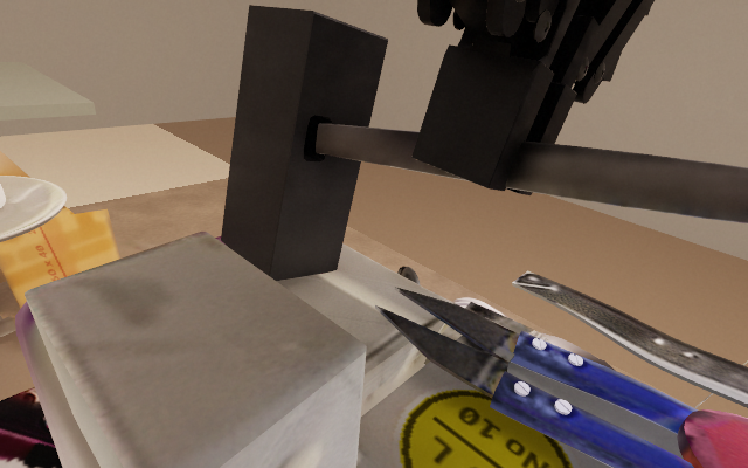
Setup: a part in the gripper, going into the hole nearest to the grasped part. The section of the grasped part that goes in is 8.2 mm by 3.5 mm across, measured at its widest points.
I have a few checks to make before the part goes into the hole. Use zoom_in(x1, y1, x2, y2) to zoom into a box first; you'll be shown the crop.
zoom_in(270, 20, 450, 200)
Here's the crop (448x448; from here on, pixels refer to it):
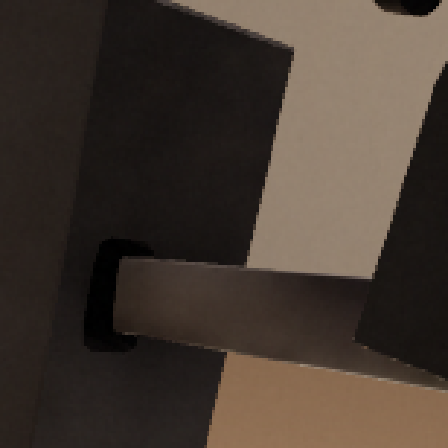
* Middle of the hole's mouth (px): [118, 296]
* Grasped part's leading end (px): [124, 294]
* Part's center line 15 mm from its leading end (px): [226, 308]
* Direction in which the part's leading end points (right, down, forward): [-0.75, -0.23, 0.62]
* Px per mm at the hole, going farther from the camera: 7.1
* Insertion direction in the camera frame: [-0.67, -0.39, 0.64]
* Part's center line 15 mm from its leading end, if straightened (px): [213, 331]
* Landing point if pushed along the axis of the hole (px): [99, 284]
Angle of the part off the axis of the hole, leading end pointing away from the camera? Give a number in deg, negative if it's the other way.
-3
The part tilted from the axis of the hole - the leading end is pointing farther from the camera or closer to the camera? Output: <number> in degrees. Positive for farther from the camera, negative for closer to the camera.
-3
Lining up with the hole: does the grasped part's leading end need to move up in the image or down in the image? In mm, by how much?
0 mm
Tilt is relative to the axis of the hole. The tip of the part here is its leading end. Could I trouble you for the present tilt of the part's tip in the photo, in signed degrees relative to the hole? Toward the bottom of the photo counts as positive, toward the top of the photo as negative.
+10°
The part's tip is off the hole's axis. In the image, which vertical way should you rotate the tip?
Up
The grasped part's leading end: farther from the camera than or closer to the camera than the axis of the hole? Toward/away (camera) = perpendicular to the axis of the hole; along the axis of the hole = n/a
Closer
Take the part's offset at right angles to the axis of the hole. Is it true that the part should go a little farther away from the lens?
Yes
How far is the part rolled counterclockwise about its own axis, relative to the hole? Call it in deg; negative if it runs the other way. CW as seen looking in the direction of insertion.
-2
